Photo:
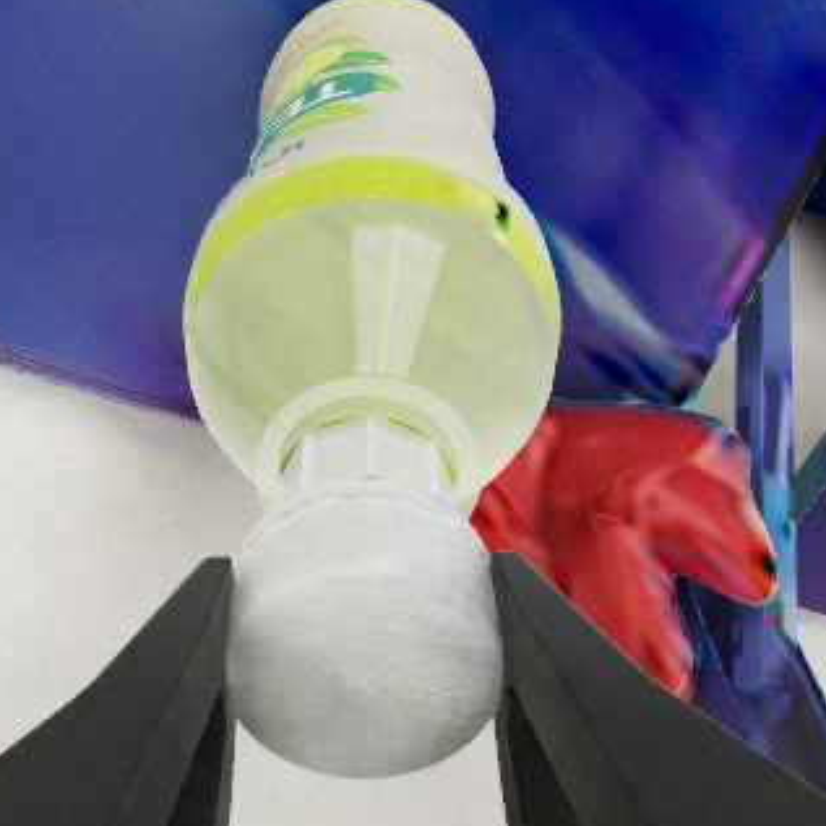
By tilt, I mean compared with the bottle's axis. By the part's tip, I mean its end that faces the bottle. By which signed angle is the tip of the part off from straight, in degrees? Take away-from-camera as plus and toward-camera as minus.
+4°
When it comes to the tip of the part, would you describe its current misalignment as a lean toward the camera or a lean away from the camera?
Away
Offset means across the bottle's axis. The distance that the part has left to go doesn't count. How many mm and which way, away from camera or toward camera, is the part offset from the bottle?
1.5 mm toward the camera.
